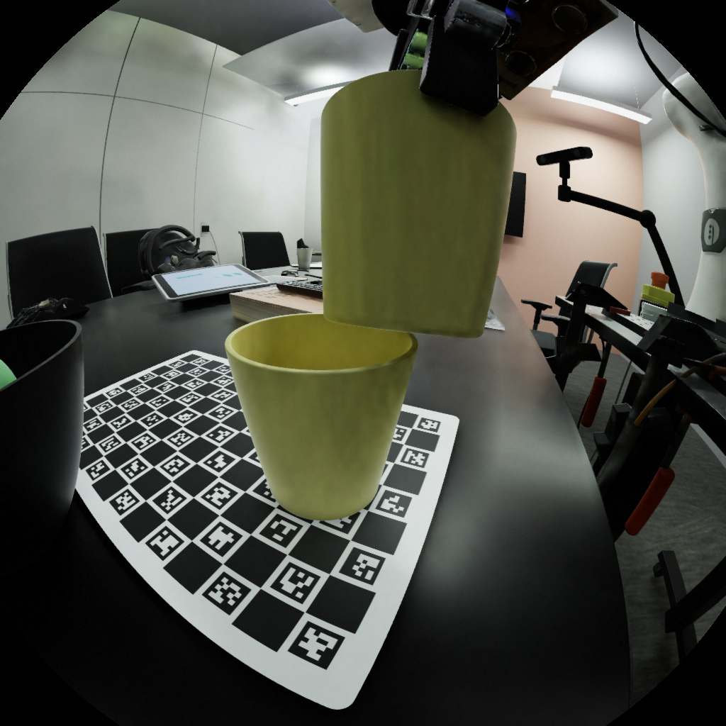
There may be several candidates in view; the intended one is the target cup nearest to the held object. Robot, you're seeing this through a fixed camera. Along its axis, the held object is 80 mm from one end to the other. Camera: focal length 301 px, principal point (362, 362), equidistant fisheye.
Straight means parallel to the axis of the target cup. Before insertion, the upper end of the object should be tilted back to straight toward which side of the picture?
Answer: Left

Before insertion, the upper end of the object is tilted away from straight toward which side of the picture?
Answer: Right
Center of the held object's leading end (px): (402, 328)
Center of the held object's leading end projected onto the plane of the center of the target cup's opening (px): (401, 346)
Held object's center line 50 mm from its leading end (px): (414, 197)
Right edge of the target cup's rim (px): (411, 338)
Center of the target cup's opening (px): (321, 333)
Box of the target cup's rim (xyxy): [231, 313, 411, 369]

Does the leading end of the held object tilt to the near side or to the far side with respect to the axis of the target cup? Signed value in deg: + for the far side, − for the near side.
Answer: -12

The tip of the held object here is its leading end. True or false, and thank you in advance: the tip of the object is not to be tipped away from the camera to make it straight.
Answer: False

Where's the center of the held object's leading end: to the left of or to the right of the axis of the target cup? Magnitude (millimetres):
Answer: Right, 31.1 mm

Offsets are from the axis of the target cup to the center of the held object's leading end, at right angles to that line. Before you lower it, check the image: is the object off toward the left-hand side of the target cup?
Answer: No

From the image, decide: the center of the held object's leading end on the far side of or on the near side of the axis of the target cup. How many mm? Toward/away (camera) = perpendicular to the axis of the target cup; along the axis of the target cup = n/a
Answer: Near side, 11.0 mm

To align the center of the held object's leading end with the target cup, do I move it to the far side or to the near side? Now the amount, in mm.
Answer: Far side, 11.0 mm
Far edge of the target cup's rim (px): (330, 313)
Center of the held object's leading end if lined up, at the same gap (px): (321, 317)
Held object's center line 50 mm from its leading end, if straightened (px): (412, 189)
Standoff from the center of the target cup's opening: 7.0 mm
